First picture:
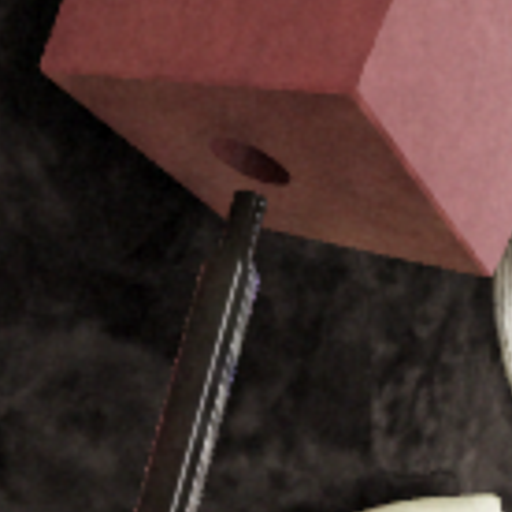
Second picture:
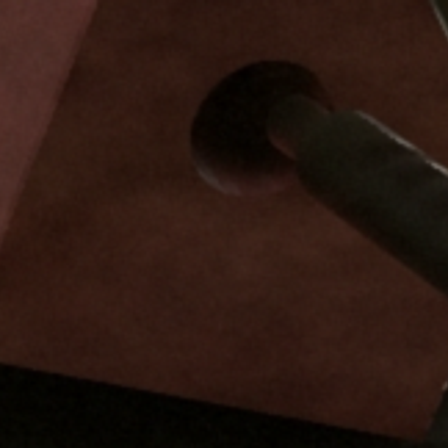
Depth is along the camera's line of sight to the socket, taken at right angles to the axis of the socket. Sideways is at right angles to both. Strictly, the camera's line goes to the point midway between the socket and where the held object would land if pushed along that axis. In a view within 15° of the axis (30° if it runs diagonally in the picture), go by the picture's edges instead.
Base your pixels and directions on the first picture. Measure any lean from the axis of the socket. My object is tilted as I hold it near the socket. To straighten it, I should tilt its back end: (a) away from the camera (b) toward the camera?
a
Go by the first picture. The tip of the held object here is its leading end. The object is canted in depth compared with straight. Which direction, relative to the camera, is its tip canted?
Away from the camera
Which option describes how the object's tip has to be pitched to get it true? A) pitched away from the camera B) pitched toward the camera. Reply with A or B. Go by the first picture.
B
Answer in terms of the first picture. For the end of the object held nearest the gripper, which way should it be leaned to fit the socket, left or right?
left
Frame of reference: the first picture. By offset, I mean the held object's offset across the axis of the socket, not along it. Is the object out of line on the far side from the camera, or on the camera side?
On the camera side, 2.9 mm.
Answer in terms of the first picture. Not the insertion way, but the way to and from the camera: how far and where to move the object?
2.9 mm farther from the camera
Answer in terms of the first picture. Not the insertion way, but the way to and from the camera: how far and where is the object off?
2.9 mm too close to the camera
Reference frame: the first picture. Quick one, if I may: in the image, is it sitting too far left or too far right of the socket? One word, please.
right
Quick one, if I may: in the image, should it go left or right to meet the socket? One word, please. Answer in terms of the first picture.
left
